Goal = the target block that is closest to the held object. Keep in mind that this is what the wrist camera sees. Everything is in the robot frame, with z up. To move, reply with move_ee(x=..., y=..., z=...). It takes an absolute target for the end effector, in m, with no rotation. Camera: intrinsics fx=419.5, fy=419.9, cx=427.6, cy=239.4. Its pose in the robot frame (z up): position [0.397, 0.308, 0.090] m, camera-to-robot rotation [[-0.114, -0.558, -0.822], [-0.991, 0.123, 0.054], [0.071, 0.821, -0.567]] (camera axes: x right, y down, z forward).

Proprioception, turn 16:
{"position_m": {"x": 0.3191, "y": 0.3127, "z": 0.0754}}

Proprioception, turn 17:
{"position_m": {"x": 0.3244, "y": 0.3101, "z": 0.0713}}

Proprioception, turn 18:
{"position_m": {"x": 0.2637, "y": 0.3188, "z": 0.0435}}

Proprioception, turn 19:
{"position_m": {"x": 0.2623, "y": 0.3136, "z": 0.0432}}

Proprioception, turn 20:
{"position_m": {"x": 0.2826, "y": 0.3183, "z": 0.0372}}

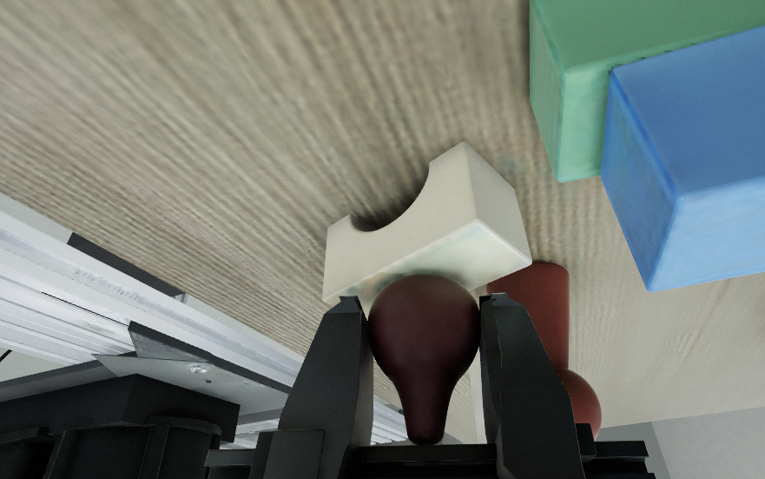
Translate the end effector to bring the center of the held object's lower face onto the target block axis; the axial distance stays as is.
move_ee(x=0.2857, y=0.3179, z=0.0372)

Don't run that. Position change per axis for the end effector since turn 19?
{"x": 0.0203, "y": 0.0047, "z": -0.0060}
